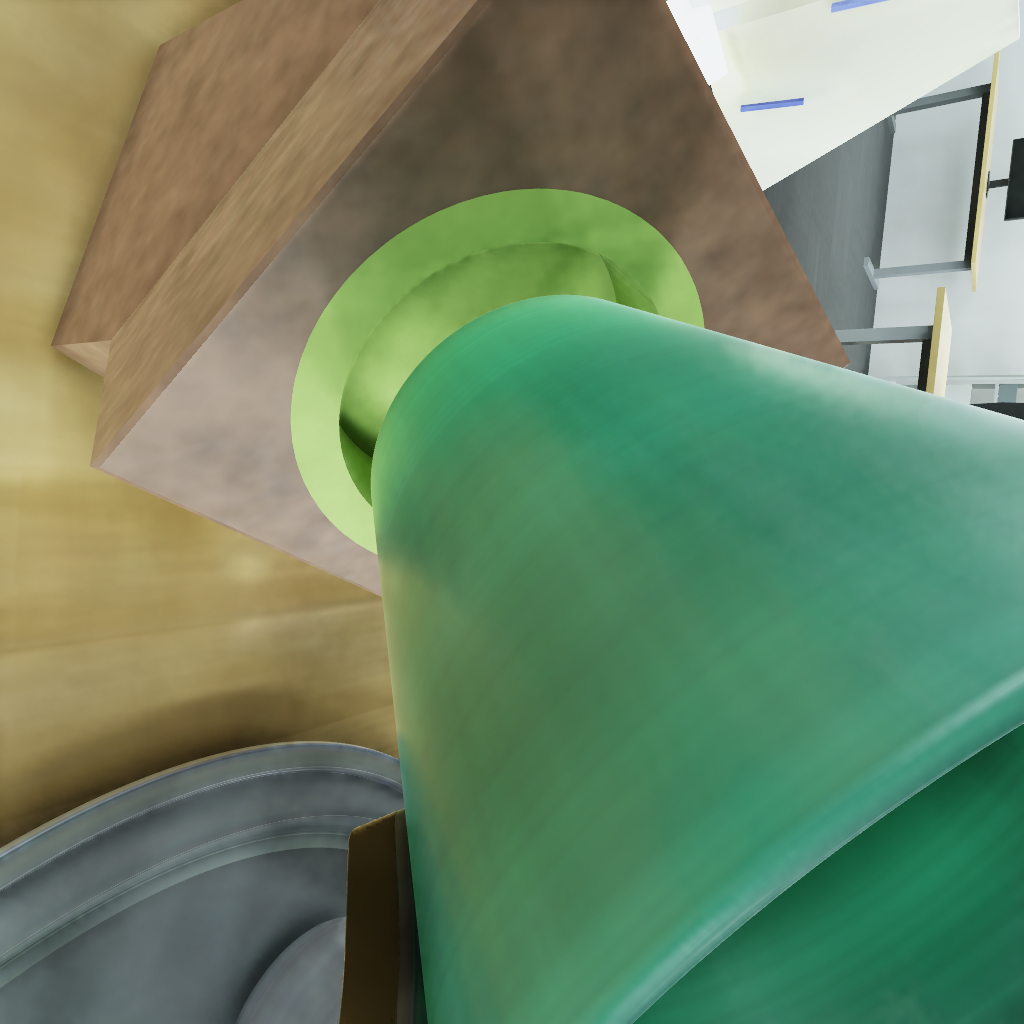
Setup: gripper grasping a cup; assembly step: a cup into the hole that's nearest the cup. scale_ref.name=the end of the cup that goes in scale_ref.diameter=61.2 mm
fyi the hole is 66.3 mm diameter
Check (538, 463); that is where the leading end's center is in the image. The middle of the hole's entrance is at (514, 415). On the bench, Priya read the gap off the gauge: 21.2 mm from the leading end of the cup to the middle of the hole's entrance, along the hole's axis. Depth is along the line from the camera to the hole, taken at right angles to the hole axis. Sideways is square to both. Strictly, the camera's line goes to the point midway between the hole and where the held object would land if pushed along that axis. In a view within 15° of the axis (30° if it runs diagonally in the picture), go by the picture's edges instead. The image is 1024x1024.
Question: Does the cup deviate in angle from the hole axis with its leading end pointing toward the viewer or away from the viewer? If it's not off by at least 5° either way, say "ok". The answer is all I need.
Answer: Away

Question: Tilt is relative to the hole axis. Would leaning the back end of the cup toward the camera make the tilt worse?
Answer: Yes

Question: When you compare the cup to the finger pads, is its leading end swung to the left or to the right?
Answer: Left

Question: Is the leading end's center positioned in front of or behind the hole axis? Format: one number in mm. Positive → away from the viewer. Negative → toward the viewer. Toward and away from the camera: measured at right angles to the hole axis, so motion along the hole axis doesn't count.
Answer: -6

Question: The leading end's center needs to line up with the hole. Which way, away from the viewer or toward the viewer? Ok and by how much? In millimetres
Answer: 6 mm away

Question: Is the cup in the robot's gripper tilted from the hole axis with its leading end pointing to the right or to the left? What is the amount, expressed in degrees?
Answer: 4° left

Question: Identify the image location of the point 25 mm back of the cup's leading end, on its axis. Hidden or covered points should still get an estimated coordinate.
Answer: (606, 545)

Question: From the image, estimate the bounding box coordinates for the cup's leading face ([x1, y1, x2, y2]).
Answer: [371, 293, 685, 599]

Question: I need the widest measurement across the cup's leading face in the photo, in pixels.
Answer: 340

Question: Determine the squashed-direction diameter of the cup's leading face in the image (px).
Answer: 278

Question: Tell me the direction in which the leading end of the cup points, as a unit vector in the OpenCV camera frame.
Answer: [-0.34, -0.50, 0.80]

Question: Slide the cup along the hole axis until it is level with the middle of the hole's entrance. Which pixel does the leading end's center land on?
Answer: (498, 397)

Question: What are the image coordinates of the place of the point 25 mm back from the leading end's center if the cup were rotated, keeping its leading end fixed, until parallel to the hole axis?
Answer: (603, 567)

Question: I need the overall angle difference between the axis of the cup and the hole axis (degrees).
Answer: 9
